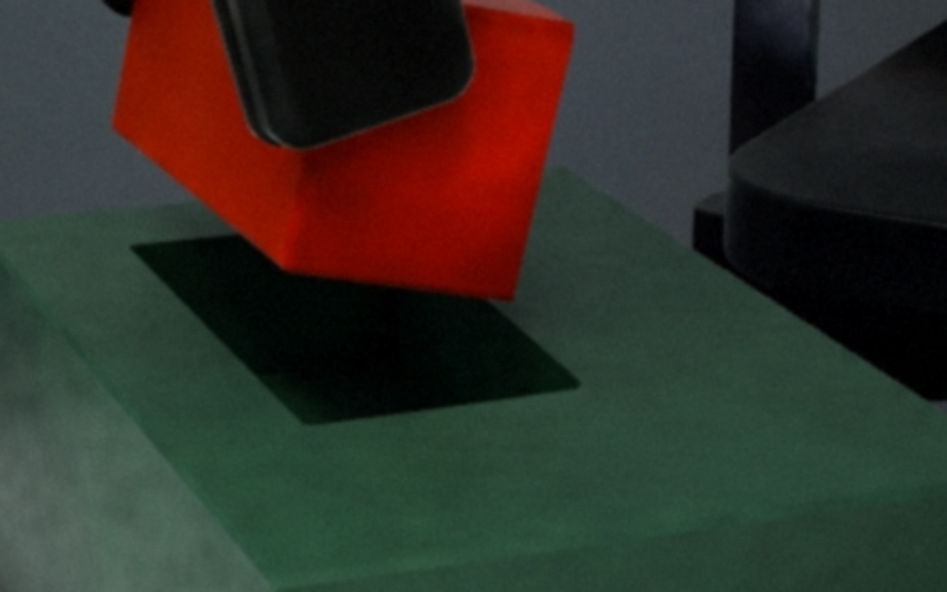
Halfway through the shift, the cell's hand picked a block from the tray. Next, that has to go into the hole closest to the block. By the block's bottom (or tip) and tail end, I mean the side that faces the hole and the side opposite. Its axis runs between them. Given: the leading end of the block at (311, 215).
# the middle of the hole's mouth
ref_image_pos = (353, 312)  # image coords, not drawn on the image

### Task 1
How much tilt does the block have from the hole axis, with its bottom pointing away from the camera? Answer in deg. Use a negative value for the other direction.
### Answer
-5
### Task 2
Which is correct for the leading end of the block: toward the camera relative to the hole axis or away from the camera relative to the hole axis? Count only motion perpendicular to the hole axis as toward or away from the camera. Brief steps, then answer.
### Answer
Bottom at (311, 215), hole at (353, 312)
Gap along the axis ≈ 9.5 mm
Pushed straight in, it lands at (310, 298)
Its miss has a component of 13.2 px away from the camera
Scale that way ≈ 2.97 px/mm
Offset = 13.2 / 2.97 = 4.4 mm
Answer: Away
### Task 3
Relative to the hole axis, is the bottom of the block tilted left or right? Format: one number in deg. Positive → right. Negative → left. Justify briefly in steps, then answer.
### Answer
Bottom at (311, 215)
10 mm back along its center line: (331, 127)
If it were straight, that would be at (311, 126)
The difference has a component of 20.0 px right
At about 9.33 px/mm, that's 20.0 / 9.33 = 2.1 mm
Its tail end leans asin(2.1 / 10) = 12° that way, so its bottom points left
Answer: -12
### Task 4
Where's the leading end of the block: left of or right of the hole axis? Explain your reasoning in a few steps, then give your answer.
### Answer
Bottom at (311, 215), hole at (353, 312)
Gap along the axis ≈ 9.5 mm
Pushed straight in, it lands at (310, 298)
Its miss has a component of 42.9 px left
Scale that way ≈ 9.24 px/mm
Offset = 42.9 / 9.24 = 4.6 mm
Answer: Left
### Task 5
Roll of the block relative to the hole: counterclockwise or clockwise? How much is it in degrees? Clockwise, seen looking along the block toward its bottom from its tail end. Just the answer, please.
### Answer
1° counterclockwise
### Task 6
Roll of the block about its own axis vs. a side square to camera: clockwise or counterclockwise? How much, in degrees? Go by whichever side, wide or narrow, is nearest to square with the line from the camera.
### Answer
24° counterclockwise
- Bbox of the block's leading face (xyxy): [110, 133, 512, 300]
